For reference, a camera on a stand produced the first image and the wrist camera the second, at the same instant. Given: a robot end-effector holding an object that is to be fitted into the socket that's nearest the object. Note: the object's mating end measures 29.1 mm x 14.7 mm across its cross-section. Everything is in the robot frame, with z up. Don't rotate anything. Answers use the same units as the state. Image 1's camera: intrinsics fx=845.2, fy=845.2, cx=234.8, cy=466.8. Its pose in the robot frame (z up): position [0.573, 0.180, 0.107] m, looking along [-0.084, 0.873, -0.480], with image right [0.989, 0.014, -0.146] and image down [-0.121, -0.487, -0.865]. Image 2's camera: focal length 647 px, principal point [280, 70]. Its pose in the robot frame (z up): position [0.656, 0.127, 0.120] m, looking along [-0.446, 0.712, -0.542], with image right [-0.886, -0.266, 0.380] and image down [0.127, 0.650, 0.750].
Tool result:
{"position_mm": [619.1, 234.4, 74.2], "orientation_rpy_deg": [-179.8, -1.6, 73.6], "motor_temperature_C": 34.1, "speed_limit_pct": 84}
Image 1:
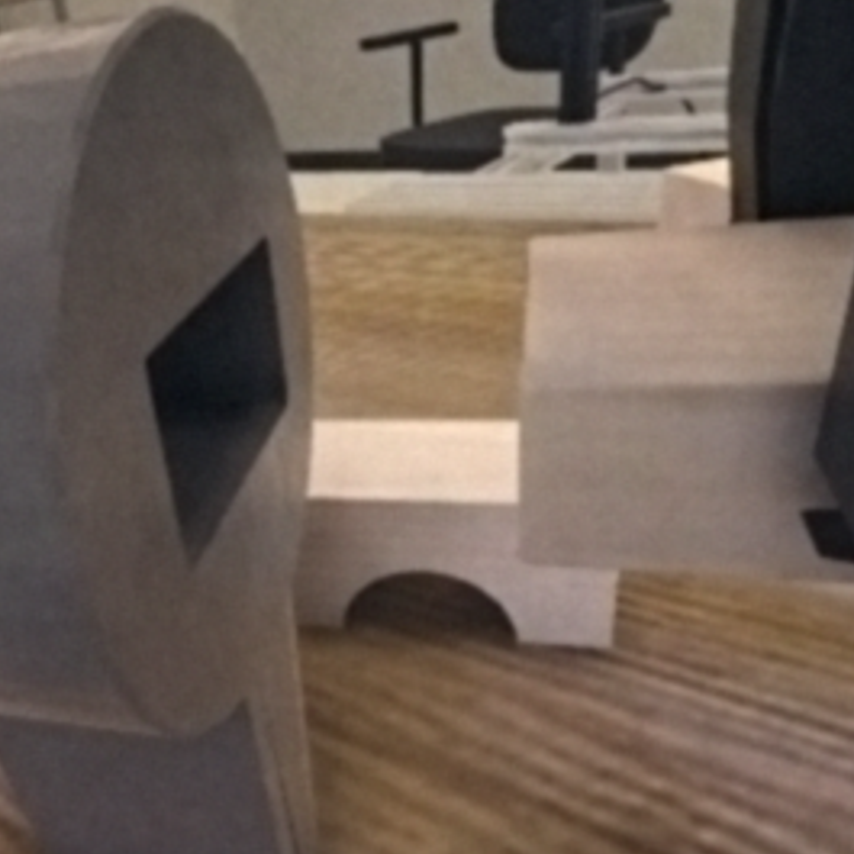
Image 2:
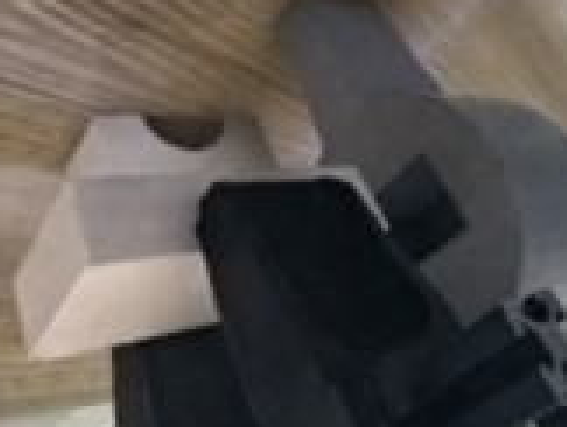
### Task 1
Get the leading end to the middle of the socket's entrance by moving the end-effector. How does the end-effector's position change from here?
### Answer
[-24.0, 11.9, -2.1]
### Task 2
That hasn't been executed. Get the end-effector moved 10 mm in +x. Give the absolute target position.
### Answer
[629.1, 234.4, 74.2]
